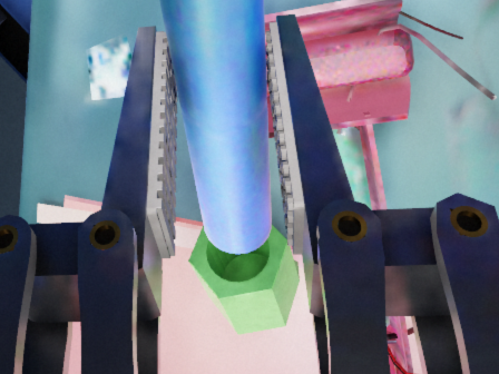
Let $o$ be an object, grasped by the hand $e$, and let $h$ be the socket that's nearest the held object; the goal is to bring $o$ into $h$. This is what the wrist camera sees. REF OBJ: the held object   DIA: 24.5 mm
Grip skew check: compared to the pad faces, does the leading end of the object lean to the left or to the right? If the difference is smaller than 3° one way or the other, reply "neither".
neither
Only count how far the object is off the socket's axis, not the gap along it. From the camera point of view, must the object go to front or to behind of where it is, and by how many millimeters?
To behind, 3 mm
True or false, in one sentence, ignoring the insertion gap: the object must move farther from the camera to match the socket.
True, it must move farther from the camera.
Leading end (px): [237, 225]
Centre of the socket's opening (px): [237, 250]
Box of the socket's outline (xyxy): [206, 220, 269, 282]
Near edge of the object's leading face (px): [249, 254]
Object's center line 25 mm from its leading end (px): [233, 188]
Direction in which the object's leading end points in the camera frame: [0.15, 0.70, 0.70]
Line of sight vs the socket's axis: 25.9°
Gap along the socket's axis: 25 mm
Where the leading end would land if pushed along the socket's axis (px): [248, 253]
